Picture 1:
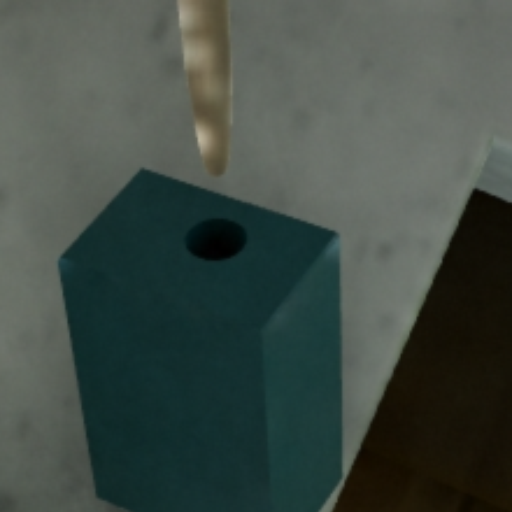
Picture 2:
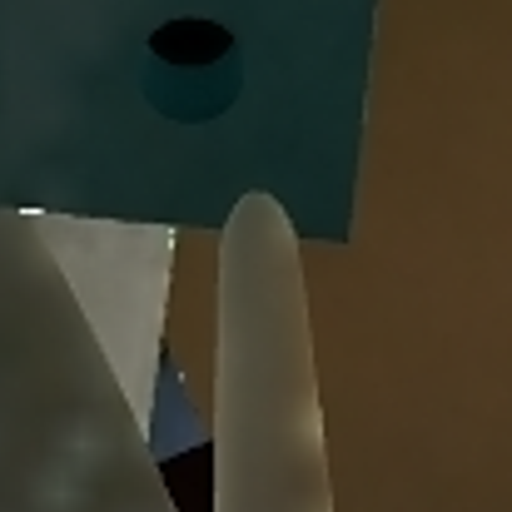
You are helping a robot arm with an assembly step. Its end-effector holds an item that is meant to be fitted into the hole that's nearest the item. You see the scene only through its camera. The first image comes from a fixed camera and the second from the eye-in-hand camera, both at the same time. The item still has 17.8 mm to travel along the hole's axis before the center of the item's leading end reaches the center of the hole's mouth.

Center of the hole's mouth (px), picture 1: (216, 239)
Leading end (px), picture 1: (217, 173)
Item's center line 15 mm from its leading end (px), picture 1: (208, 67)
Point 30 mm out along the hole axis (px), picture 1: (200, 44)
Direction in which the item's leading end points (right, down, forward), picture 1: [0.12, 0.72, 0.69]
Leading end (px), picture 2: (256, 208)
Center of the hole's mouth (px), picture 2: (191, 70)
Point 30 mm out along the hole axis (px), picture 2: (193, 133)
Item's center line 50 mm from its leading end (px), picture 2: (264, 347)
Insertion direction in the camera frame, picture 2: [-0.06, -0.19, 0.98]
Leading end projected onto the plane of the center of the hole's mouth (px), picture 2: (252, 166)
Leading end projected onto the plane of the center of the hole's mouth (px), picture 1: (225, 284)
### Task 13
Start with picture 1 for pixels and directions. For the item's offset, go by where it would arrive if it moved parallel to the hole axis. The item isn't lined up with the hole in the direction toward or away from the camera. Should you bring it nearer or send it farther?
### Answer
Farther
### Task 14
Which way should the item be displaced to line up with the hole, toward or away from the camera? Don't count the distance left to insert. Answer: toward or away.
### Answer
away
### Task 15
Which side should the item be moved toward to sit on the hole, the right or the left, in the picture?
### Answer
left
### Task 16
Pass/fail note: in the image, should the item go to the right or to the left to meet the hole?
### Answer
To the left
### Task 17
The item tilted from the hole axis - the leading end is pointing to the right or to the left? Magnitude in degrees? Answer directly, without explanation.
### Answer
0 degrees
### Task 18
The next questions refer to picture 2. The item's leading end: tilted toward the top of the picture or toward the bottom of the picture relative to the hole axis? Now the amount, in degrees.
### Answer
0 degrees
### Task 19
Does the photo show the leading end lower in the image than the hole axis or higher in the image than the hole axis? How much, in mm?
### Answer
Lower, 7 mm
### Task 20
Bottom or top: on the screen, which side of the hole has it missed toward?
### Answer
bottom
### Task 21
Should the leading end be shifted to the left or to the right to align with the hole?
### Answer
Left
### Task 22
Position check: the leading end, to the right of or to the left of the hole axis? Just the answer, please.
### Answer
Right
